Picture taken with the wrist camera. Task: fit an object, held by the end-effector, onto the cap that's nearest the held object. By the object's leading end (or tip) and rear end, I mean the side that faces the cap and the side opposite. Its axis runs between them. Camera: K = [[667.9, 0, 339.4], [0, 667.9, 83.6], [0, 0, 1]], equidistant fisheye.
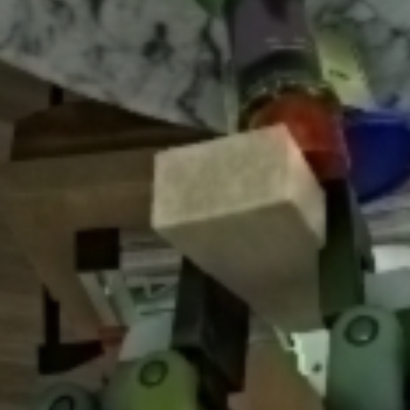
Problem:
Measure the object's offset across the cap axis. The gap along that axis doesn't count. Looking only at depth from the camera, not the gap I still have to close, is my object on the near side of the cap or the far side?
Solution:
It's on the near side.
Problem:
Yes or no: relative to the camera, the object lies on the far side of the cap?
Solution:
No
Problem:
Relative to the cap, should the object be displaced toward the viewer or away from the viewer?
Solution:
Away from the viewer
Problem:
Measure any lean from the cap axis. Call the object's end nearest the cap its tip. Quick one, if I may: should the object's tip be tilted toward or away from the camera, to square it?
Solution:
Away
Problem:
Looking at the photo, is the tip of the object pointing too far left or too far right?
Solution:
It's pointing too far right.
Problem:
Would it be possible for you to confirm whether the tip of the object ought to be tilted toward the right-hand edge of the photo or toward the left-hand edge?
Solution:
It ought to be tilted toward the left-hand edge.
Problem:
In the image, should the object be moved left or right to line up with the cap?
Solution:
Right
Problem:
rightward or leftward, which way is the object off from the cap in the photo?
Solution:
leftward
